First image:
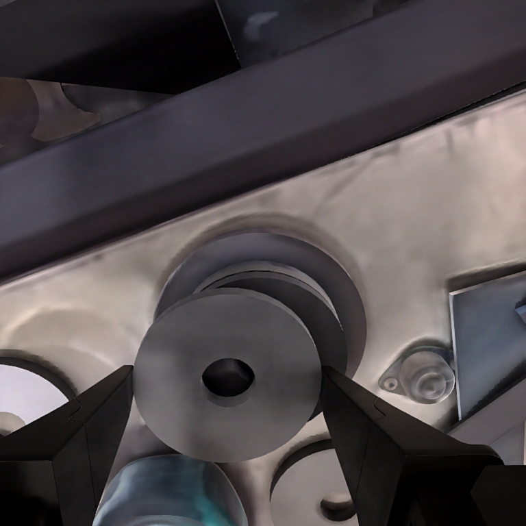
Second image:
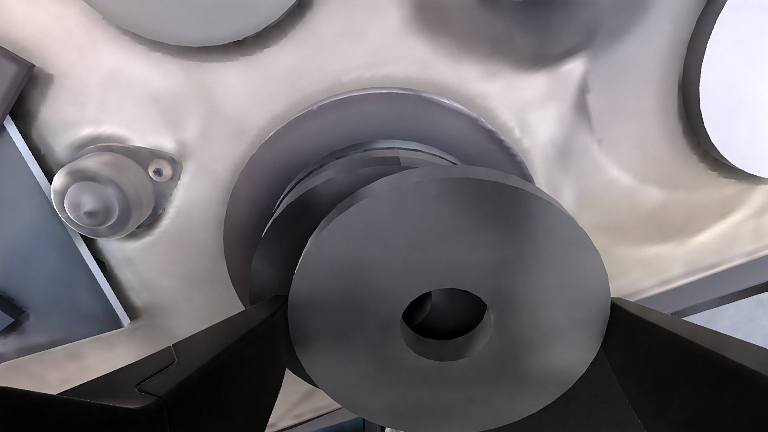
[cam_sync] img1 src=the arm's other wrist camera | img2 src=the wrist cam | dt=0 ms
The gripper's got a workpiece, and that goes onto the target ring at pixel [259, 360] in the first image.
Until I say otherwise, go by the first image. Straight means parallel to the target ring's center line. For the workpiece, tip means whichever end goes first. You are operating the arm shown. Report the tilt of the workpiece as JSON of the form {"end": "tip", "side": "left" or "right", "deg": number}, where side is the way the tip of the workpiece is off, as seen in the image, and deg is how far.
{"end": "tip", "side": "left", "deg": 3.4}
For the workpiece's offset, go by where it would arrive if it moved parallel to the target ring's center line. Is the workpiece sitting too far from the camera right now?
Yes
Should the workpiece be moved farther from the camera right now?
No
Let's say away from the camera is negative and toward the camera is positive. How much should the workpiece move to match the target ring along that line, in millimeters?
+2 mm
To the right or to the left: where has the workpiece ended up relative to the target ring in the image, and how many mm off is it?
To the left, 13 mm
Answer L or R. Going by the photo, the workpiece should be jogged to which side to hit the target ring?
R
